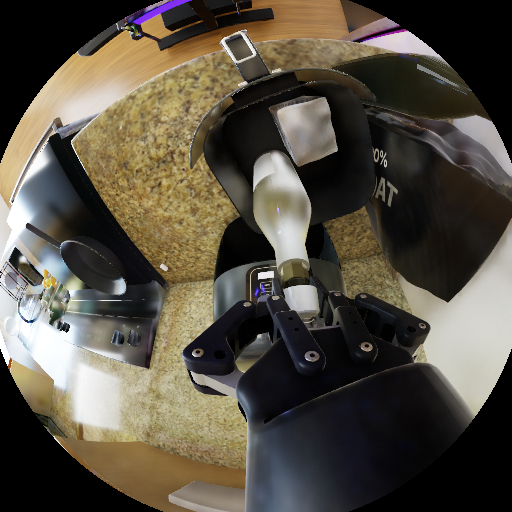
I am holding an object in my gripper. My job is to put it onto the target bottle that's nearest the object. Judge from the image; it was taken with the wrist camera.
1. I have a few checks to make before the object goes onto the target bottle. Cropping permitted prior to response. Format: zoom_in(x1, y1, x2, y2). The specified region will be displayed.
zoom_in(240, 220, 340, 320)
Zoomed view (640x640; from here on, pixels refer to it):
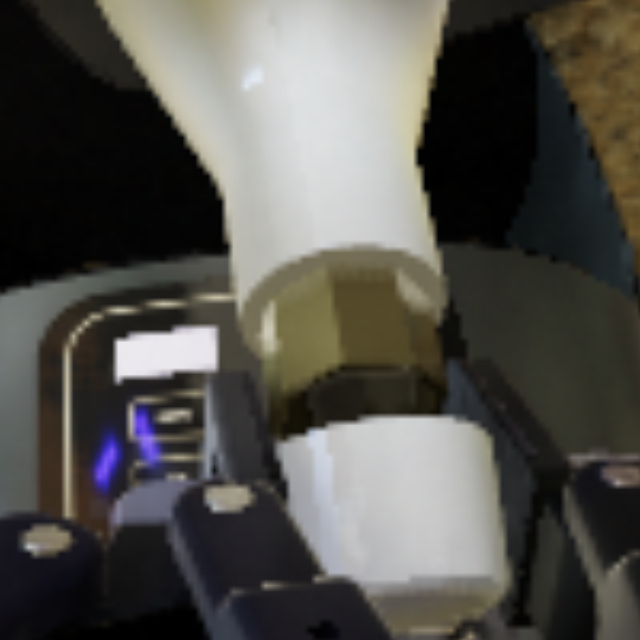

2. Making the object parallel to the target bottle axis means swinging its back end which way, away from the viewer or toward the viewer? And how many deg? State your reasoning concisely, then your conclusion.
If it were straight, the object would be seen about 60° from end-on
It's seen about 71° from end-on
Its back end leans 71 - 60 = 11° away from the viewer, so its leading end points toward the viewer
Answer: toward, 11°

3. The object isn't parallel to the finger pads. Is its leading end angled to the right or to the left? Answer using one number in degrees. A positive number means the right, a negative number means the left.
-1

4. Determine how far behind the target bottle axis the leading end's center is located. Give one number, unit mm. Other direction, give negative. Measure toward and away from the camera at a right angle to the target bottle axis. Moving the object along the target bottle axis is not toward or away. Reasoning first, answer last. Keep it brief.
Leading end at (372,462), target bottle at (360,412)
Gap along the axis ≈ 12.3 mm
Pushed straight on, it lands at (359,383)
Its miss has a component of 29.2 px toward the viewer
Scale that way ≈ 4.03 px/mm
Offset = 29.2 / 4.03 = 7.2 mm
Answer: -7.2
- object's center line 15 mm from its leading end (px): (385,575)
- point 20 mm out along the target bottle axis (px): (380,541)
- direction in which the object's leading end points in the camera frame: [-0.03, -0.86, 0.51]
